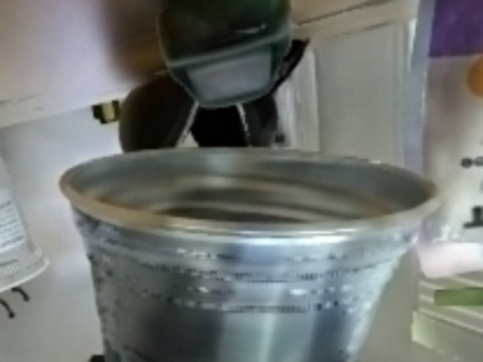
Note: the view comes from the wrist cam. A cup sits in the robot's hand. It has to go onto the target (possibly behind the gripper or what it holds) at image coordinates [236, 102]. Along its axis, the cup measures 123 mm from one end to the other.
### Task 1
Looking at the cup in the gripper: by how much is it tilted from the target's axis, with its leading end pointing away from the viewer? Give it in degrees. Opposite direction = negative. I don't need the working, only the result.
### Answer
-2

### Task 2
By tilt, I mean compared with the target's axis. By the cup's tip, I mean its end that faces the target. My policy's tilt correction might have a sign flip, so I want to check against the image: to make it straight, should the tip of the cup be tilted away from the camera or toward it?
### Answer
The tip should be tilted away from the camera.

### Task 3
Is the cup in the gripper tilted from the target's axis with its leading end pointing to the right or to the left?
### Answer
right

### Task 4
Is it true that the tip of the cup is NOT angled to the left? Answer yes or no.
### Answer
yes
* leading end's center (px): (238, 171)
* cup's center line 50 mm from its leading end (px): (224, 331)
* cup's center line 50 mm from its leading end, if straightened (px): (260, 332)
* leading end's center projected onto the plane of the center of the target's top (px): (228, 103)
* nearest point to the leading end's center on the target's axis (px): (245, 171)
